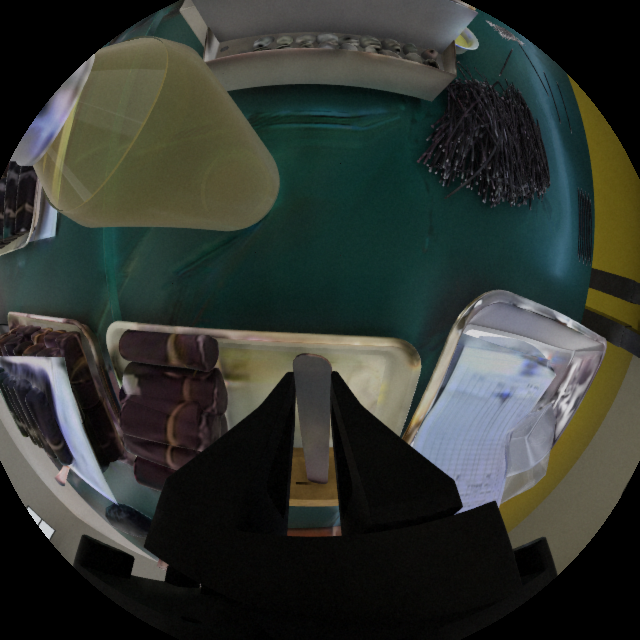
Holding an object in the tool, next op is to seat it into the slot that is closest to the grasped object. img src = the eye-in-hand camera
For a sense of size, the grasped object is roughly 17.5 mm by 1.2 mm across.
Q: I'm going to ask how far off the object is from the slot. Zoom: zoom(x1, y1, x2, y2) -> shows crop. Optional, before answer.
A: zoom(270, 420, 370, 520)
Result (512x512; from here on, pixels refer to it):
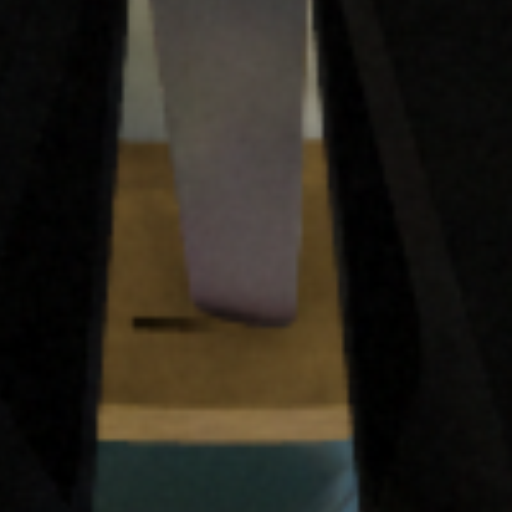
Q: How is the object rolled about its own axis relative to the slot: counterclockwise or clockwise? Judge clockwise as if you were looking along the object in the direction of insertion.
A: Clockwise
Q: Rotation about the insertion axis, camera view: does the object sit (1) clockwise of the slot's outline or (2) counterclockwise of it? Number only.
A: 1
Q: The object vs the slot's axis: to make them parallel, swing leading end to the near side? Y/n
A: No
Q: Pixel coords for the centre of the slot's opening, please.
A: (187, 324)
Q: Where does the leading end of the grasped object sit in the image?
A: (244, 322)
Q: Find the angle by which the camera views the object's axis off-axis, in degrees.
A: 20°
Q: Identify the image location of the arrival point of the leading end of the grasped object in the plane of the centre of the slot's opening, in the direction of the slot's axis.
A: (244, 323)
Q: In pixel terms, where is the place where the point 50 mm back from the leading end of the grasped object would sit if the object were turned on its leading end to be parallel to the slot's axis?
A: (241, 223)
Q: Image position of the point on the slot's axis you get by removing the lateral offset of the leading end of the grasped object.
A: (186, 322)
